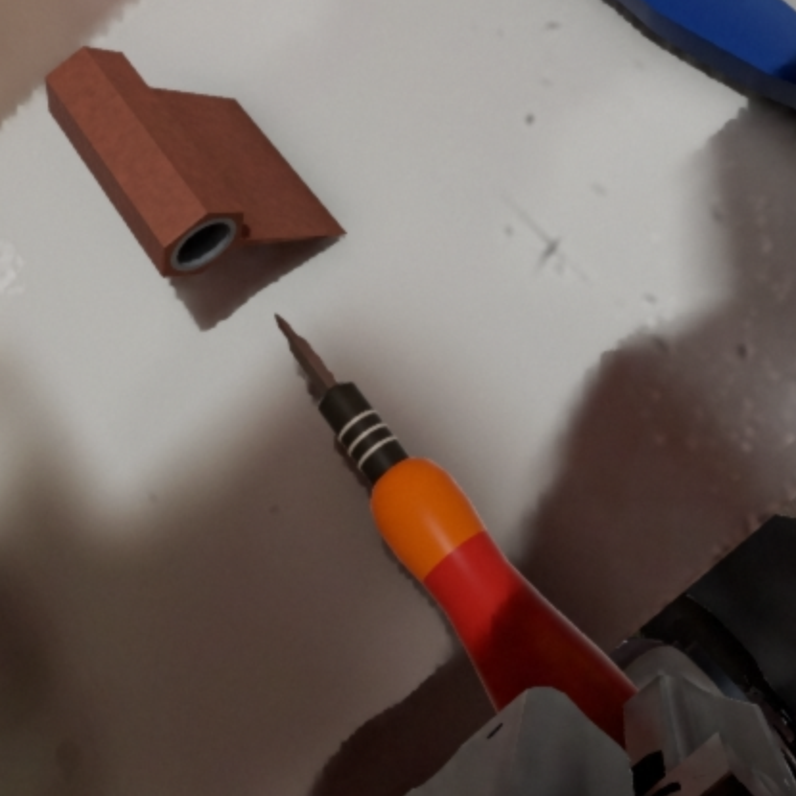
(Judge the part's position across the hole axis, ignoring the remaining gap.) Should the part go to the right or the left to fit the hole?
It should go to the left.
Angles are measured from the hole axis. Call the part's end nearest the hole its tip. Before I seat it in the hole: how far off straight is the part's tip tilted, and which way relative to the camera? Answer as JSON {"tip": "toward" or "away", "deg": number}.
{"tip": "away", "deg": 5}
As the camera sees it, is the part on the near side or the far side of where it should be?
the far side
